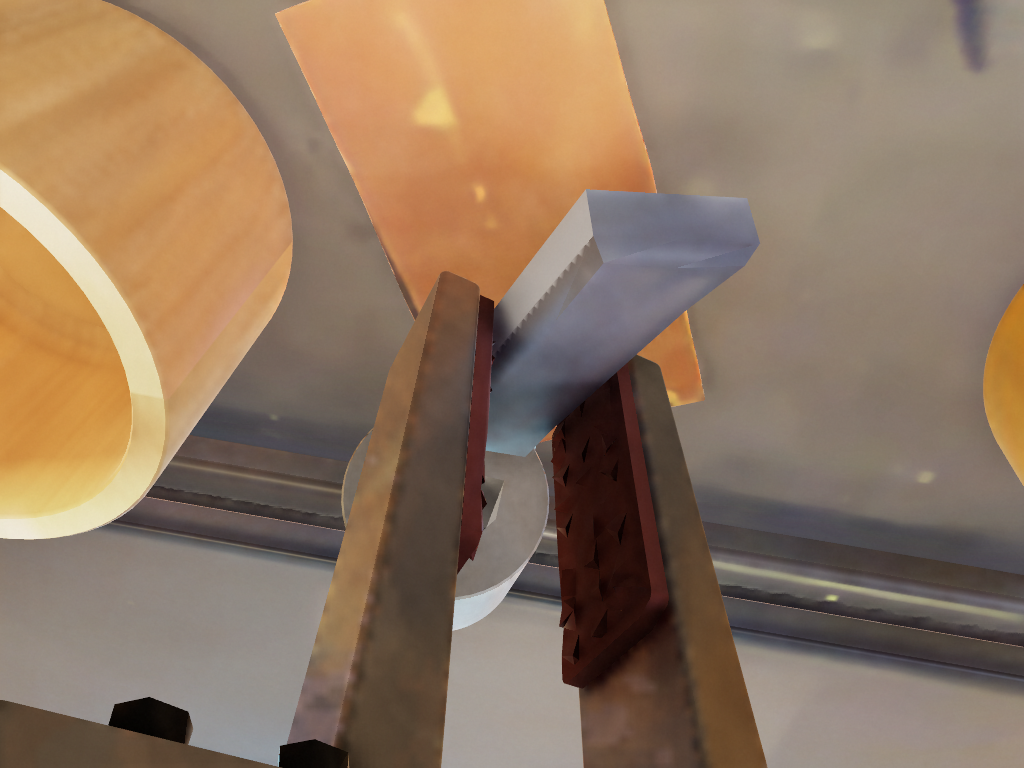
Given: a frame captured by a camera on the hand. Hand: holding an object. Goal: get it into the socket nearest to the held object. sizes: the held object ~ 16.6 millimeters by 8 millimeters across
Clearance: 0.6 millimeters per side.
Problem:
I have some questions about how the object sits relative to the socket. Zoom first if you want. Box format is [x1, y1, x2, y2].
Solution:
[260, 190, 690, 620]
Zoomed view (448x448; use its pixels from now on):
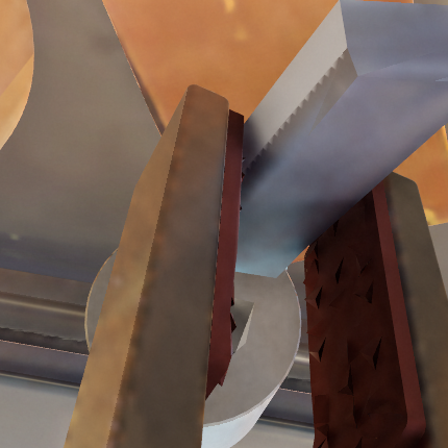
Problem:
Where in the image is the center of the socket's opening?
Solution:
[195, 316]
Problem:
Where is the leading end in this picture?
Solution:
[226, 251]
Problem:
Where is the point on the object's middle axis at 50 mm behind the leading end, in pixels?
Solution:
[433, 33]
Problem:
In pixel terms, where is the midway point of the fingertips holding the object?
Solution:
[276, 187]
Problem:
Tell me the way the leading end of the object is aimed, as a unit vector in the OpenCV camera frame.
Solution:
[-0.43, 0.46, 0.77]
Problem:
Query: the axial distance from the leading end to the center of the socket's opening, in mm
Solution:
20 mm
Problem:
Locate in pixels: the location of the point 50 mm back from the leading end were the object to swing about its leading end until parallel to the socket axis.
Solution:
[277, 41]
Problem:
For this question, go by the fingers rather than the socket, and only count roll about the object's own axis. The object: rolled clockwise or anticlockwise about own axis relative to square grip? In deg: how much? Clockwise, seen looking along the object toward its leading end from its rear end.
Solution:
anticlockwise, 15°
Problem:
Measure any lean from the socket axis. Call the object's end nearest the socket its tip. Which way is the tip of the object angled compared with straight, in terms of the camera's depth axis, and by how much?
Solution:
Toward the camera, 8°
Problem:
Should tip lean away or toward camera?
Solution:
away
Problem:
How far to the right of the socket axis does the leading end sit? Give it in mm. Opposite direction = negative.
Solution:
+3
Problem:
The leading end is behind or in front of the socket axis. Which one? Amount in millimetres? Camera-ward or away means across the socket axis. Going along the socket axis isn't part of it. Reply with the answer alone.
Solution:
behind, 4 mm
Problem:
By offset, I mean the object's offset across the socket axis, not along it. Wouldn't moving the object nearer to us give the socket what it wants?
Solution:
Yes
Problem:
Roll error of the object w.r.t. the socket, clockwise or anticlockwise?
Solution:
anticlockwise
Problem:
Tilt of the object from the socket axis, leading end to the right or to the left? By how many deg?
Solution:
left, 17°
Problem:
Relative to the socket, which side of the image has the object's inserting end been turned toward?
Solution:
Left
